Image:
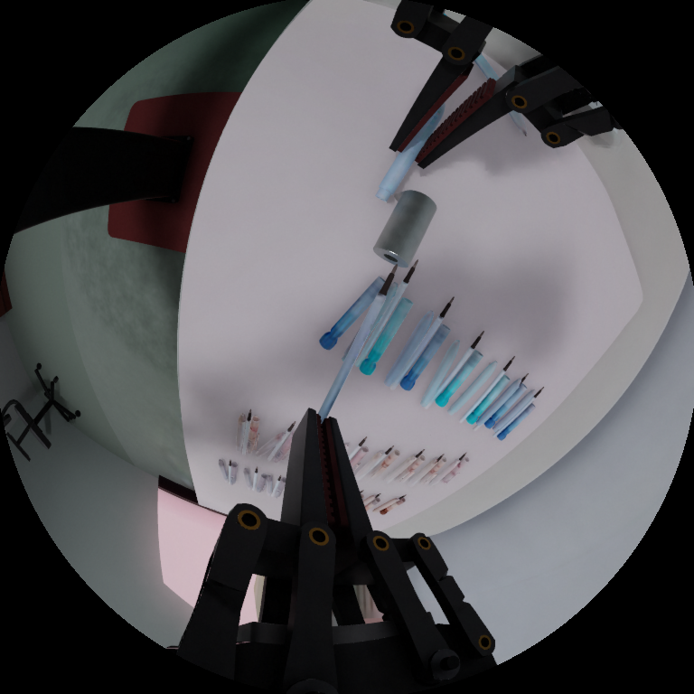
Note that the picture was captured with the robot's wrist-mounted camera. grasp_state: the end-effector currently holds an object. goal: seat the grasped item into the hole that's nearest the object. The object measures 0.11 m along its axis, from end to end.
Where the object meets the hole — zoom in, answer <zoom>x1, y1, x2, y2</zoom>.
<zoom>350, 230, 450, 330</zoom>
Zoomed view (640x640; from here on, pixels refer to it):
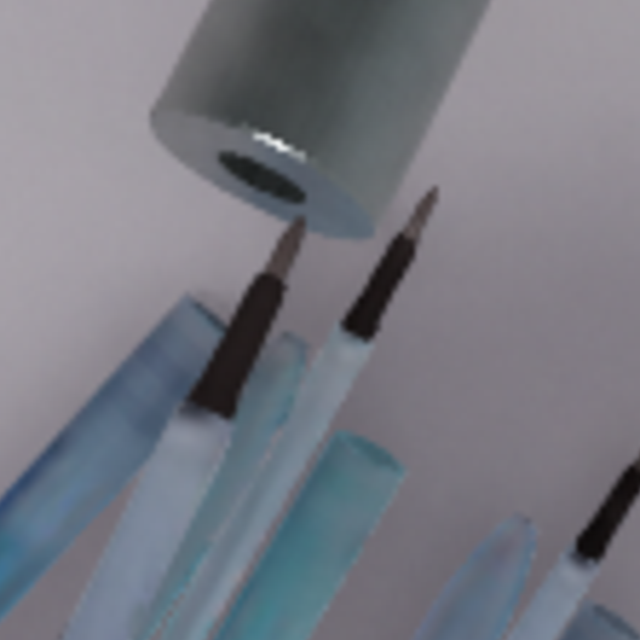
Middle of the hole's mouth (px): [261, 177]
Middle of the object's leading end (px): [303, 215]
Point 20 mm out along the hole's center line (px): [163, 370]
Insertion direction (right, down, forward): [0.45, -0.88, -0.15]
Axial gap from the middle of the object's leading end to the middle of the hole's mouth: 1.7 mm
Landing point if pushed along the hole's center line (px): [311, 199]
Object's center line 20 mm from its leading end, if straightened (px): [204, 411]
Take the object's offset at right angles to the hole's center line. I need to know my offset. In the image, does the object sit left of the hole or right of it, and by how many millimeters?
Right of it, 4.9 mm
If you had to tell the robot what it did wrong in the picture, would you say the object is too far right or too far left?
I'd say it's too far right.
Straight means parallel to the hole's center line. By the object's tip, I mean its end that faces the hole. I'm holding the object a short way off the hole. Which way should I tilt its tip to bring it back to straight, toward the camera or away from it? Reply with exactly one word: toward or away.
toward
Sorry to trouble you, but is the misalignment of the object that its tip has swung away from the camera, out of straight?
Yes
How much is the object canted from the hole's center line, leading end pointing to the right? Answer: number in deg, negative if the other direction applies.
-0.8
